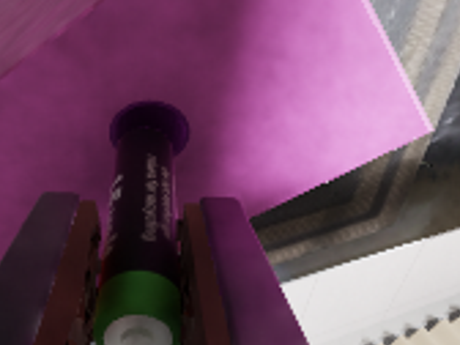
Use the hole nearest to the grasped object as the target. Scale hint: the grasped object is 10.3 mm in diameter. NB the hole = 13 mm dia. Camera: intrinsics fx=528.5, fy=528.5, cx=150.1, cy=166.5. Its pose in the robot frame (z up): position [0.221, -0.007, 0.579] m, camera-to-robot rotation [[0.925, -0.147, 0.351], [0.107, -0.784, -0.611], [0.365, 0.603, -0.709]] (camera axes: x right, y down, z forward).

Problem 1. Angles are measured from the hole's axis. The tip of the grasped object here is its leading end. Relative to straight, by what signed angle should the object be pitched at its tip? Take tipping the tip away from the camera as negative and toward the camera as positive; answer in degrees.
+10.7°
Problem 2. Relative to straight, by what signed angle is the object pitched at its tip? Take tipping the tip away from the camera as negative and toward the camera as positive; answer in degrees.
-10.7°
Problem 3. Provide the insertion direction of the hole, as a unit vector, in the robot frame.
[0.35, 0.06, -0.94]
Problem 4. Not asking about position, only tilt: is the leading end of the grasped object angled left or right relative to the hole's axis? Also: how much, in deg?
right, 1.1°
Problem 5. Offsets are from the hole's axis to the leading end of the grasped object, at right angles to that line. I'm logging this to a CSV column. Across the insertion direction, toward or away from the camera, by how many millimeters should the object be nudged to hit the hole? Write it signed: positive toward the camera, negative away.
2
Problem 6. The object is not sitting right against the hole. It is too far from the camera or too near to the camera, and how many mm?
Too far from the camera, by 2 mm.
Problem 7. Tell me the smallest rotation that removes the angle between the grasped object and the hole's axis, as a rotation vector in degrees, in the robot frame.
[10, 2, 4]
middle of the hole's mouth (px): (149, 133)
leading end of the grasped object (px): (144, 150)
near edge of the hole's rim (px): (149, 104)
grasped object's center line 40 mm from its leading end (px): (138, 317)
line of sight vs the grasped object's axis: 29.2°
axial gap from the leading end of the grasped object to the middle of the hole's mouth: 3 mm
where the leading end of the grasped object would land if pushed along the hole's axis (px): (144, 140)
